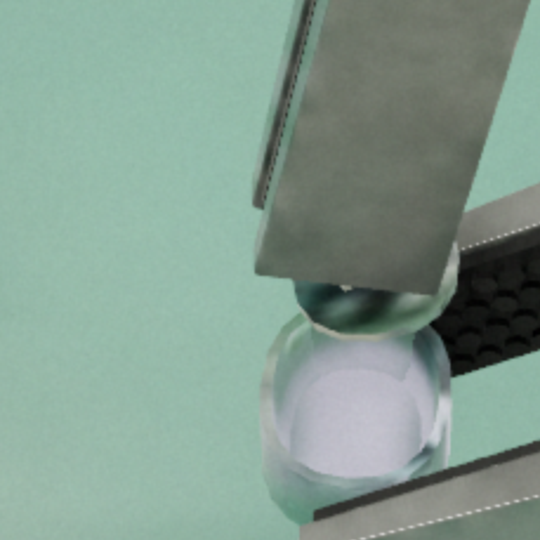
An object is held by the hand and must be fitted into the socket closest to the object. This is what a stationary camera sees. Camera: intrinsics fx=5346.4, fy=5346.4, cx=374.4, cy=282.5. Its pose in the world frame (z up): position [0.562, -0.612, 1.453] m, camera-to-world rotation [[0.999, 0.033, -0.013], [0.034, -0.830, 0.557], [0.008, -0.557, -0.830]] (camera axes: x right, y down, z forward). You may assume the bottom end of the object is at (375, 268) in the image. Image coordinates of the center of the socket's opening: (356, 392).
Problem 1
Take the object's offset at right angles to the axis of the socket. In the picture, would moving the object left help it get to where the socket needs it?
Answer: Yes
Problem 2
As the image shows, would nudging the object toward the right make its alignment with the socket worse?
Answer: Yes
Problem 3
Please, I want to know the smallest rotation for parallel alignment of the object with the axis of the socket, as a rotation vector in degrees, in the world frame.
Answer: [10, 9, 0]
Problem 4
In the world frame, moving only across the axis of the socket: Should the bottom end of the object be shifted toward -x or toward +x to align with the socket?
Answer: -x
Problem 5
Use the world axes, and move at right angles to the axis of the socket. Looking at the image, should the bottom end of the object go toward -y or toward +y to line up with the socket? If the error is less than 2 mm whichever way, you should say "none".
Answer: -y
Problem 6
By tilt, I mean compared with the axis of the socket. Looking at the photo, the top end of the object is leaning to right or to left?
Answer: left
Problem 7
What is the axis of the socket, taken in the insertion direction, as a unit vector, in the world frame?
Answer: [0.00, 0.00, -1.00]
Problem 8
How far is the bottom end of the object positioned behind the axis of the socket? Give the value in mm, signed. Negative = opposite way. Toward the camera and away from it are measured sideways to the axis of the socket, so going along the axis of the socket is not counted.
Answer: 8.7
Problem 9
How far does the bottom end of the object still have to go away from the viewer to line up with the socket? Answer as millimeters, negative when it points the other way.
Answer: -8.7
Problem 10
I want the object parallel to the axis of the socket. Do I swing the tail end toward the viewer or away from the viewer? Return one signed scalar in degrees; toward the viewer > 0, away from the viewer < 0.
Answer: 11
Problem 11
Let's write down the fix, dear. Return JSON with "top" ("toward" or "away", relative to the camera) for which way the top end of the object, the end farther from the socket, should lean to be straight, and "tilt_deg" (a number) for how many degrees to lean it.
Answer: {"top": "toward", "tilt_deg": 11}
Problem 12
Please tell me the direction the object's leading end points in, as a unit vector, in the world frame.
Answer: [0.15, -0.18, -0.97]
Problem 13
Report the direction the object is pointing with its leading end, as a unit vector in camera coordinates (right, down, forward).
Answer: [0.14, 0.70, 0.71]
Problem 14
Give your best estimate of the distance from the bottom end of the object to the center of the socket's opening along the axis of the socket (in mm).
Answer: 13.8 mm
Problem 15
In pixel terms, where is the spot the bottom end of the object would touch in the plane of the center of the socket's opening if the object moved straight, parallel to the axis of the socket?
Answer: (374, 332)
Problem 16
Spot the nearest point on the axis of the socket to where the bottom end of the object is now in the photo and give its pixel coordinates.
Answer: (357, 329)
